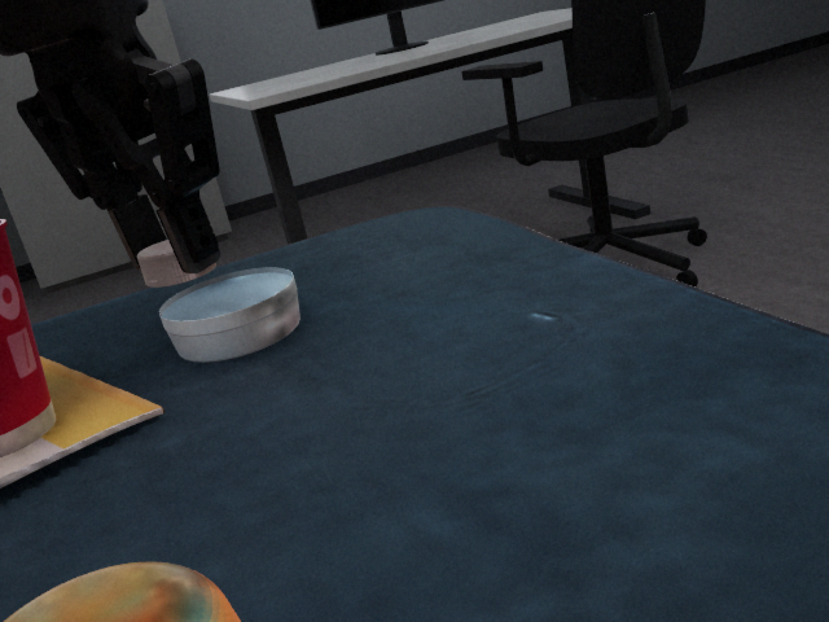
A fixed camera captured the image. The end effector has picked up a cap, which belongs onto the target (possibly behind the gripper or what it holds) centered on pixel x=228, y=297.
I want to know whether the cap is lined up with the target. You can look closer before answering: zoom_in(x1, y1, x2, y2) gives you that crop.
zoom_in(0, 140, 320, 460)
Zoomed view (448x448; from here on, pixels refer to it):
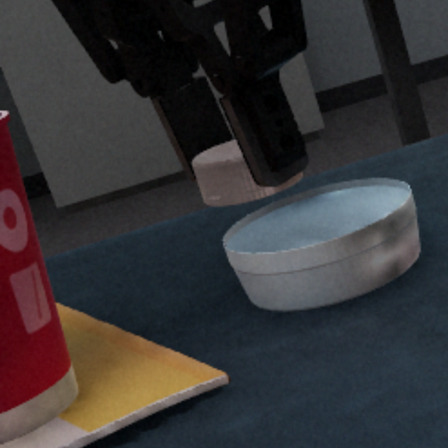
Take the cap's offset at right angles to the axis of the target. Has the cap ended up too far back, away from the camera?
No
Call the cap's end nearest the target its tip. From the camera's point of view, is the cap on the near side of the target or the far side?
The near side.
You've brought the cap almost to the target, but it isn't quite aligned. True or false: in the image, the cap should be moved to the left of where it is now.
False
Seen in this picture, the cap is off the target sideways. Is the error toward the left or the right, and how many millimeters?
Toward the left, 20.6 mm
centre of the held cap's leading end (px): (254, 188)
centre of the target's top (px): (320, 221)
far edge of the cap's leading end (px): (251, 177)
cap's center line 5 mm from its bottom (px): (250, 176)
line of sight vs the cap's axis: 77°
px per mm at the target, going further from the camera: 0.7
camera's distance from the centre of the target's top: 48.4 cm
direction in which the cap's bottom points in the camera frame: [0.20, 0.92, 0.34]
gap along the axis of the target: 23.8 mm
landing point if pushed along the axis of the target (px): (272, 243)
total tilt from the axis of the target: 1°
